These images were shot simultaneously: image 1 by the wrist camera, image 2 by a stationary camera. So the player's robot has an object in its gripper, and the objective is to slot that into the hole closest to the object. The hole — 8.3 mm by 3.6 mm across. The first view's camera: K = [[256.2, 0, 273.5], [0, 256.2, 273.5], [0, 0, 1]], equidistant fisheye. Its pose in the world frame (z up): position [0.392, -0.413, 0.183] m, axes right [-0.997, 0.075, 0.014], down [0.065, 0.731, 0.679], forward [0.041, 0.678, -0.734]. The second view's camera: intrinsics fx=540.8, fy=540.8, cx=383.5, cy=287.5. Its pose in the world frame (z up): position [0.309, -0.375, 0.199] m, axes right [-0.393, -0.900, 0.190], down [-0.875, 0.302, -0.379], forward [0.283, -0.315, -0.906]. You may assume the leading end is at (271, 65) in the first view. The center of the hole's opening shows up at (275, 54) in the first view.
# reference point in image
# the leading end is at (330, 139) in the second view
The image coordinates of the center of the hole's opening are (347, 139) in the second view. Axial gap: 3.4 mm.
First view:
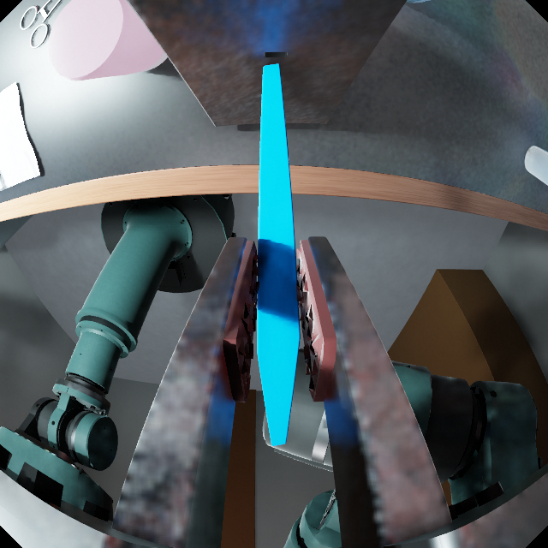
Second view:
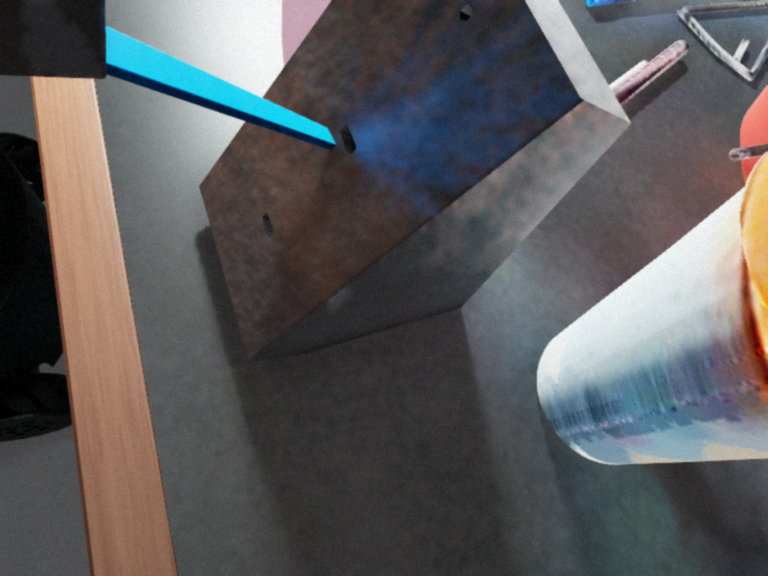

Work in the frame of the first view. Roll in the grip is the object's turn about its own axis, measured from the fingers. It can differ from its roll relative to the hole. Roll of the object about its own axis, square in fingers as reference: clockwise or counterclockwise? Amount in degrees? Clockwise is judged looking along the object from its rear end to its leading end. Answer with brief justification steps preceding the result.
Across its leading end, its midline runs from (263, 65) to (279, 65)
Square in the fingers, that would run from (263, 65) to (279, 65)
So it's rolled about 0°
=> 0 deg

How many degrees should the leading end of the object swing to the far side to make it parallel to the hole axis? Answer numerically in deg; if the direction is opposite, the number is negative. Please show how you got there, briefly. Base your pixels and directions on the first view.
If it were straight, the object would be seen about 56° from end-on
It's seen about 47° from end-on
Its rear end leans 56 - 47 = 9° to the near side, so its leading end points to the far side
=> -9

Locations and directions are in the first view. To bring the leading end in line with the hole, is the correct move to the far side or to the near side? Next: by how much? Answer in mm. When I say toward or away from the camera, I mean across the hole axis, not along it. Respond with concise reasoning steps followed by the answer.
The first view: leading end at (271, 65), hole at (275, 54)
The second view: leading end at (330, 139), hole at (347, 139)
Let g be the gap along the axis, d the offset away from the first view's camera, and s the offset to the right in the first view
s ≈ -1.6 mm
In the first view it looks 4.4 mm out along the axis: 0.81 g + 0.59 d + 0.01 s = 4.4
In the second view it looks 1.0 mm across the axis (down is positive): 0.73 d + 0.68 s = 1.0
Solving: g = 3.4 mm, d = 2.9 mm
=> 2.9 mm to the near side

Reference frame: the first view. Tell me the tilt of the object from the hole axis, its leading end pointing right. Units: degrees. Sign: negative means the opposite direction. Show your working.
Leading end at (271, 65)
50 mm back along its center line: (275, 188)
If it were straight, that would be at (274, 192)
The difference has a component of 0.6 px right
At about 3.14 px/mm, that's 0.6 / 3.14 = 0.2 mm
Its rear end leans asin(0.2 / 50) = 0° that way
=> 0

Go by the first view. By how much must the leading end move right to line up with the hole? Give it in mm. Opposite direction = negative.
+1.6
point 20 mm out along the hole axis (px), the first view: (277, 99)
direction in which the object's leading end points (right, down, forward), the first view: [-0.02, -1.00, -0.06]
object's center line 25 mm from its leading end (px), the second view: (258, 110)
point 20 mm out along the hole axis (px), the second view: (286, 126)
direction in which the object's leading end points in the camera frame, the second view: [0.59, 0.05, 0.81]
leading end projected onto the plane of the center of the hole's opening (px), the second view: (340, 141)
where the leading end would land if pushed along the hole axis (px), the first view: (271, 58)
